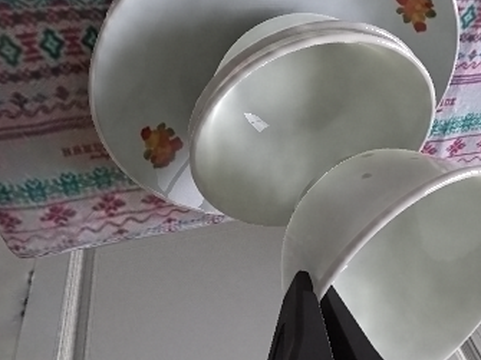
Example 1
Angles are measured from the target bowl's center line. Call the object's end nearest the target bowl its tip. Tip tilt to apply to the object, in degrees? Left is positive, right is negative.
-15°
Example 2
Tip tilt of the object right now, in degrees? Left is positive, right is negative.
+15°
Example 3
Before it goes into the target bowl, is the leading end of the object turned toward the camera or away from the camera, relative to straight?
away
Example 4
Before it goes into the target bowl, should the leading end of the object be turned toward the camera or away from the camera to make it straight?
toward
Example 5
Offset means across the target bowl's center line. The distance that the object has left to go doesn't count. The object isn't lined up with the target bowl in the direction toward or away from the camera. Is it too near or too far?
Too far
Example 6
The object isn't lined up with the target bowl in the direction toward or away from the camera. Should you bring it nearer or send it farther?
Nearer
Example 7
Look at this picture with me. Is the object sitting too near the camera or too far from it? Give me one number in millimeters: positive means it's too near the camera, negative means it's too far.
-29.7 mm
